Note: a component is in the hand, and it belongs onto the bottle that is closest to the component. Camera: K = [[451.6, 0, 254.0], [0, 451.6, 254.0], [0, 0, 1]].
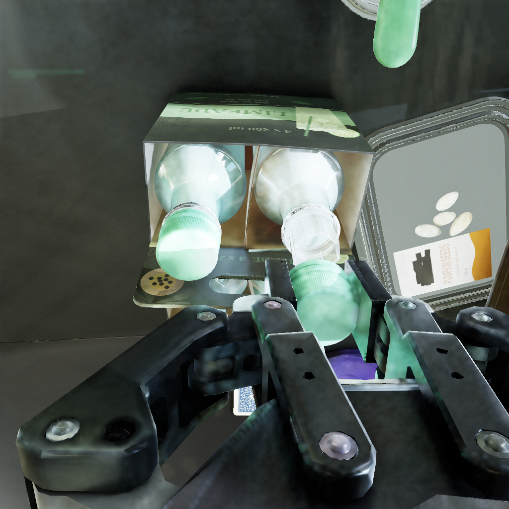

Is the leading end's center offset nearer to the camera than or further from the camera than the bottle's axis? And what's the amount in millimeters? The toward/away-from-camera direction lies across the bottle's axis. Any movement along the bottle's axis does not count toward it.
Further, 0.3 mm
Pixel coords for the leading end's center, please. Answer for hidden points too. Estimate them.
(315, 287)
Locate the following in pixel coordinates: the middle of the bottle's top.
(316, 253)
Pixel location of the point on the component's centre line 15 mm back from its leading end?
(321, 312)
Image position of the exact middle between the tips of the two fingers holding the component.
(313, 284)
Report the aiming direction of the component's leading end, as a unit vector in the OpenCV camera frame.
[-0.03, -0.50, 0.86]
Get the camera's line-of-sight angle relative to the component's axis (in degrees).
35.7°
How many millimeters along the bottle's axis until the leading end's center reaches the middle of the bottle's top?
21.6 mm
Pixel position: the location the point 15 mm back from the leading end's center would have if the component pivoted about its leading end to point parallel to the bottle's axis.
(320, 313)
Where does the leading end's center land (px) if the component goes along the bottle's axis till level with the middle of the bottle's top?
(307, 256)
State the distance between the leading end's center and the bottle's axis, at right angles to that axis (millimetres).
3.5 mm
